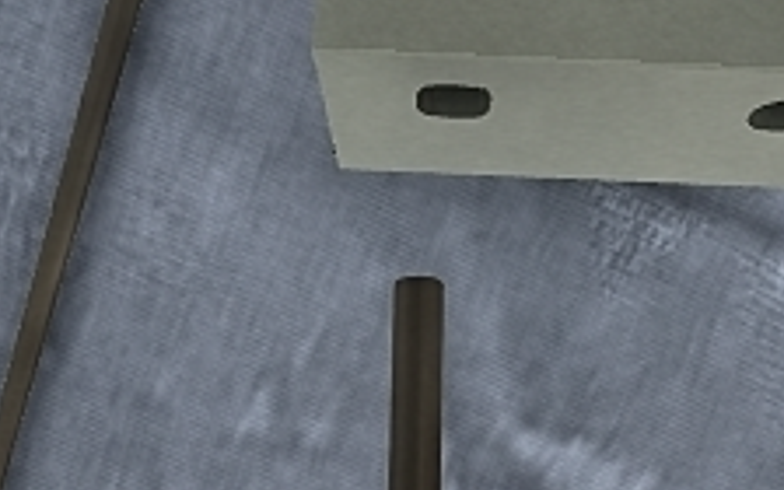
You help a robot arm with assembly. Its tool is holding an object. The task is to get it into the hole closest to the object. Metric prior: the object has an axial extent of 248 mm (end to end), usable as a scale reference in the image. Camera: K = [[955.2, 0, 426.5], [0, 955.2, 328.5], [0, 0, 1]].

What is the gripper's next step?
Move the object 3.5 mm right and 2.9 mm farther from the camera. Then guide it straight in.
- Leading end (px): (418, 281)
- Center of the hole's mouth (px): (453, 102)
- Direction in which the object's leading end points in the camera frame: [0.02, -0.98, 0.22]
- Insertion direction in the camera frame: [0.04, -0.98, 0.20]
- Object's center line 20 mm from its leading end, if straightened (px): (411, 443)
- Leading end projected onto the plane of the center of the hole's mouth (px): (427, 91)
